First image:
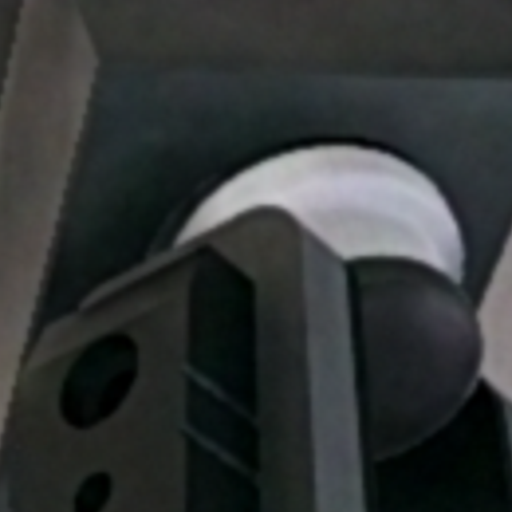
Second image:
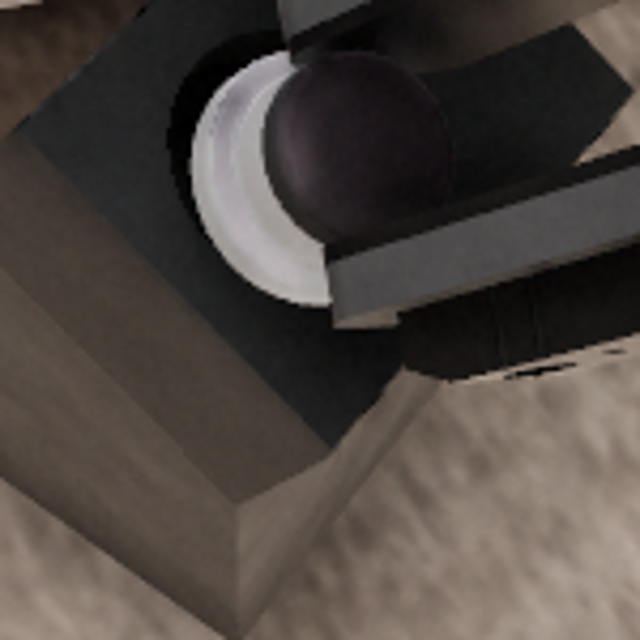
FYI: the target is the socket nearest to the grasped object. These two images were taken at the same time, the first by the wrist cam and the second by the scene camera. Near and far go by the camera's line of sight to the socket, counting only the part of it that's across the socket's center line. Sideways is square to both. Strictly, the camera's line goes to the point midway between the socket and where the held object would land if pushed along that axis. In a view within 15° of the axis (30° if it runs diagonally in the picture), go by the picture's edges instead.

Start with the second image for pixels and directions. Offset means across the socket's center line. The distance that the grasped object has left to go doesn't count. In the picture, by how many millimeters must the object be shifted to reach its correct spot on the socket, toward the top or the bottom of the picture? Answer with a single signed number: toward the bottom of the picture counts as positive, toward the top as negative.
-2.1 mm
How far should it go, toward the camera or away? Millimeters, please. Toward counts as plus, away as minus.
-3.9 mm
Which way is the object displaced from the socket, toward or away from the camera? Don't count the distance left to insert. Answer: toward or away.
toward
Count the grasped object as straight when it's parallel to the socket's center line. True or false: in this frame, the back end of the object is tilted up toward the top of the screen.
False
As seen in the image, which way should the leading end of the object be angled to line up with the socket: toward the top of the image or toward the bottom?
bottom
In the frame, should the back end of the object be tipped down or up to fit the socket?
up
